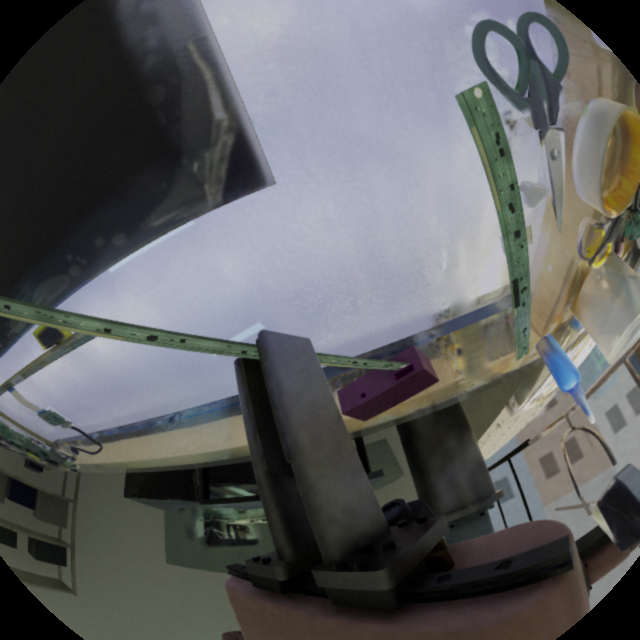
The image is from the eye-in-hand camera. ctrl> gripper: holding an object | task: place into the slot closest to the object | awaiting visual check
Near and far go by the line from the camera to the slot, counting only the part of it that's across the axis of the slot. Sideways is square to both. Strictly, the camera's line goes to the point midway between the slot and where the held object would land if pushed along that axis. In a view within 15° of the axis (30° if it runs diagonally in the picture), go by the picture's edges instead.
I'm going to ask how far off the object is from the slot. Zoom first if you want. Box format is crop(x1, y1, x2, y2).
crop(350, 300, 450, 400)
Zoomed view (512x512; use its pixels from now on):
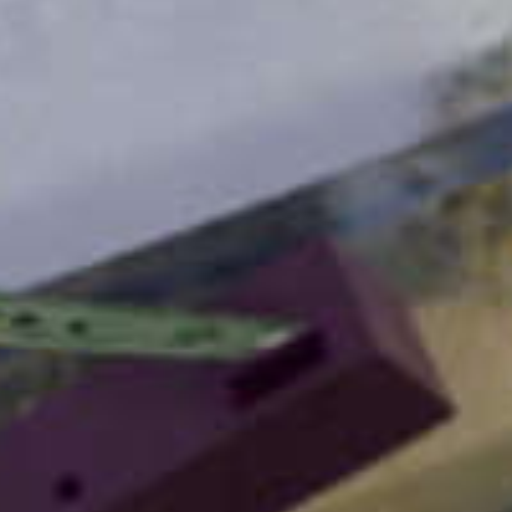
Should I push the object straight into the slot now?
Not yet. Tilt the object's rear end 14 deg toward the top of the picture and 8 deg away from the viewer, pivoting on its leading end. Twist it 11 deg anticlockwise, as seen from its rear end. Shift the object 0.32 cm toward the bottom of the picture and 0.17 cm toward the viewer. Then slide it straight in.
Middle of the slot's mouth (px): (276, 370)
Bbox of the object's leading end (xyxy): [239, 322, 309, 359]
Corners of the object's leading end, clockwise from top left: (239, 353), (307, 322), (309, 329), (241, 359)
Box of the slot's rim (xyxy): [223, 325, 331, 413]
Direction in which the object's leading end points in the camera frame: [0.71, 0.17, 0.68]
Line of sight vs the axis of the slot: 32 deg
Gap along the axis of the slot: 0.25 cm
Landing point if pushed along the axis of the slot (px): (281, 346)
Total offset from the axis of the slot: 0.37 cm
